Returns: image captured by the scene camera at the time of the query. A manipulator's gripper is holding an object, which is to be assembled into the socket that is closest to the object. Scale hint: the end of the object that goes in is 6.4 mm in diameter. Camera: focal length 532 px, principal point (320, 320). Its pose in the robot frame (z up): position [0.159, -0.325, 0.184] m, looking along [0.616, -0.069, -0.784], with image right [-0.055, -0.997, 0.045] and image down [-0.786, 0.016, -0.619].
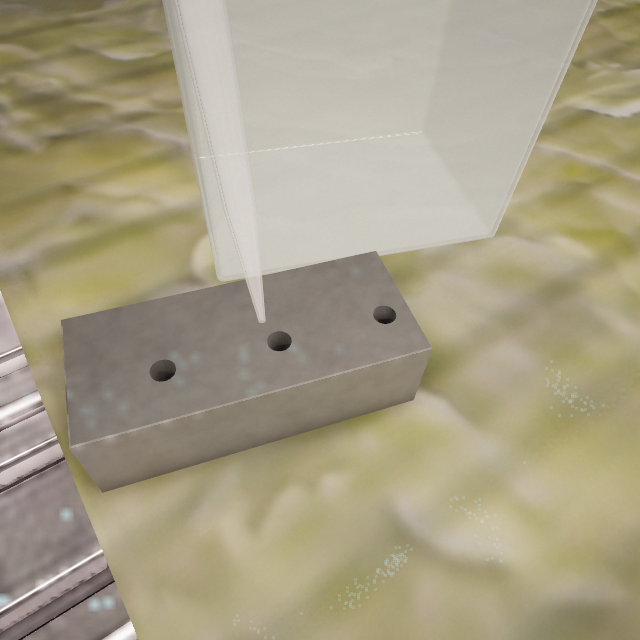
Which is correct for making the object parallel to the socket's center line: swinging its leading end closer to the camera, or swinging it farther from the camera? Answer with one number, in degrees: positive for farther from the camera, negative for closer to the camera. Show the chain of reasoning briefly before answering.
If it were straight, the object would be seen about 38° from end-on
It's seen about 55° from end-on
Its top leans 55 - 38 = 17° farther from the camera, so its leading end points closer to the camera
=> 17
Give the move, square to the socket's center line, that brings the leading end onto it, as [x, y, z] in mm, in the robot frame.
[-7.2, -5.0, 0.0]
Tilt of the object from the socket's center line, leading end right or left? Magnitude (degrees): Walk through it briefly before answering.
Leading end at (262, 321)
50 mm back along its center line: (229, 153)
If it were straight, that would be at (252, 181)
The difference has a component of 23.7 px left
At about 4.38 px/mm, that's 23.7 / 4.38 = 5.4 mm
Its top leans asin(5.4 / 50) = 6° that way, so its leading end points right
=> Right, 6°
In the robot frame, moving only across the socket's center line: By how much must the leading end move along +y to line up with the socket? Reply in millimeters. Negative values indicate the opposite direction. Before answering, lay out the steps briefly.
Move right ≈ 4.7 mm, along [0.04, -1.00, 0.00]
Move farther from the camera ≈ -7.3 mm, along [1.00, 0.04, 0.00]
y: 4.7 × -1.0 + -7.3 × 0.04 = -5.0 mm
=> -5.0
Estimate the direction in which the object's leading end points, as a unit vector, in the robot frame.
[-0.27, -0.12, -0.95]
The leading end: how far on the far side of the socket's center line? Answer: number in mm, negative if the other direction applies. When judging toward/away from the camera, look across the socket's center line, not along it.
7.3
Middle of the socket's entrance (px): (279, 341)
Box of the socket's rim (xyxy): [266, 331, 291, 351]
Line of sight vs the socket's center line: 36°
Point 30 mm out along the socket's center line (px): (277, 268)
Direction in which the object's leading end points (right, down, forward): [0.09, 0.80, 0.59]
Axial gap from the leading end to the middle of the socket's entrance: 0.3 mm
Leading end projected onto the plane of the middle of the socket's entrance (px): (262, 321)
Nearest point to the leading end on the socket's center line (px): (279, 340)
